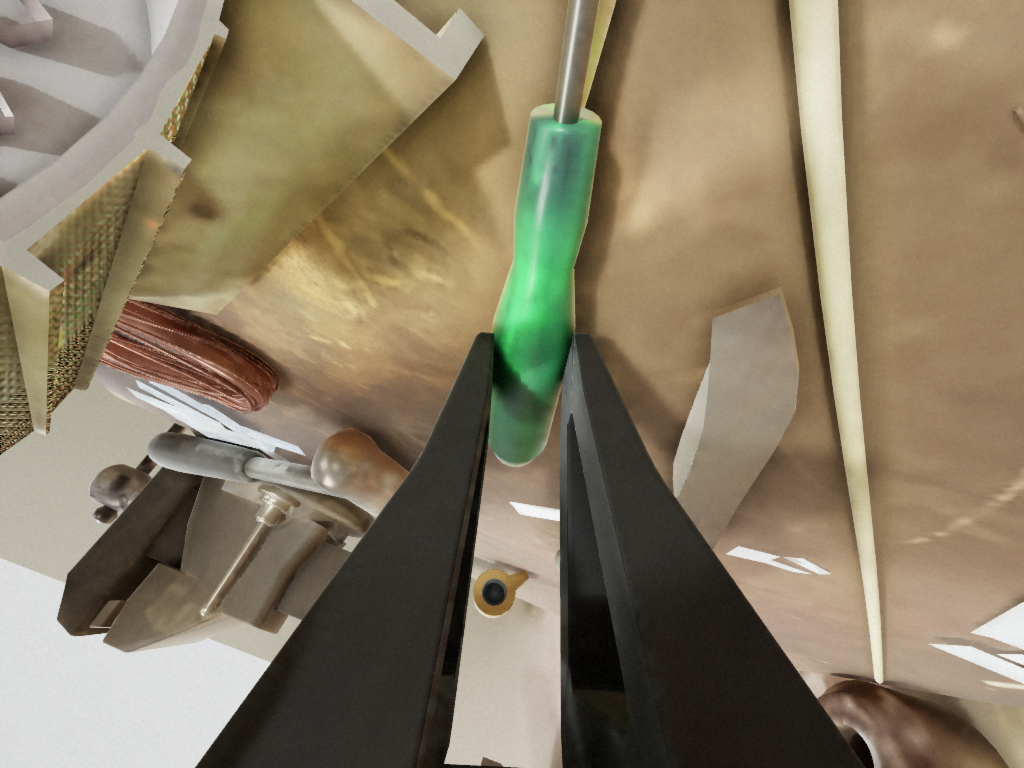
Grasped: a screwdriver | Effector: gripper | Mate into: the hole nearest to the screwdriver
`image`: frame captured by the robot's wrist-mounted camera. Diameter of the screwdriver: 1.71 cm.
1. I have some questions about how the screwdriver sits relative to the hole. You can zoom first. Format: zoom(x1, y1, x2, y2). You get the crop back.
zoom(320, 290, 750, 720)
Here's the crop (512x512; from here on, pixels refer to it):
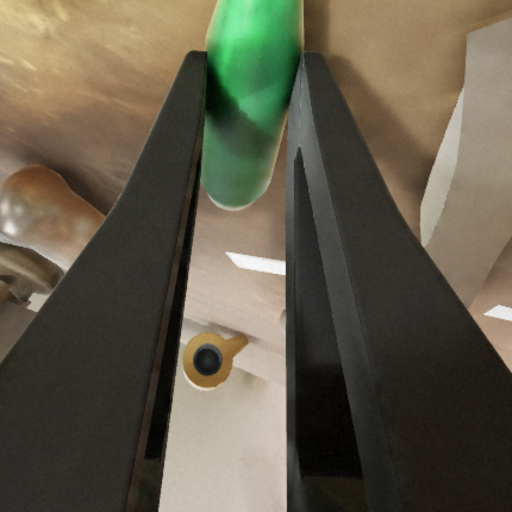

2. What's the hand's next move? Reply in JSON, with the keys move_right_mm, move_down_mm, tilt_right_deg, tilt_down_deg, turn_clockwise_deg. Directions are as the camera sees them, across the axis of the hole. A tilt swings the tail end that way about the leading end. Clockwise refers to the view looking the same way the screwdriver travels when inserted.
{"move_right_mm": 2.7, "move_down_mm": 7.2, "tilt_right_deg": 0, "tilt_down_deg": 4, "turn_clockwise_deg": 0}
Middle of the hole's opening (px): (207, 359)
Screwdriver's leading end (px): (232, 189)
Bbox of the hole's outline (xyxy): [194, 344, 221, 374]
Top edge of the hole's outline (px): (207, 344)
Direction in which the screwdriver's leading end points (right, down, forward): [-0.07, 0.59, 0.80]

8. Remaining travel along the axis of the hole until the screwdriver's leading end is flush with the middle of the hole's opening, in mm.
Can't tell exactly from nearly end-on: probably 226 to 264 mm. A side view would help.
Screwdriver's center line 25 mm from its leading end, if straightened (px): (240, 140)
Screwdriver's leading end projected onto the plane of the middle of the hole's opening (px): (203, 347)
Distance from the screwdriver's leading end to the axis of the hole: 8 mm
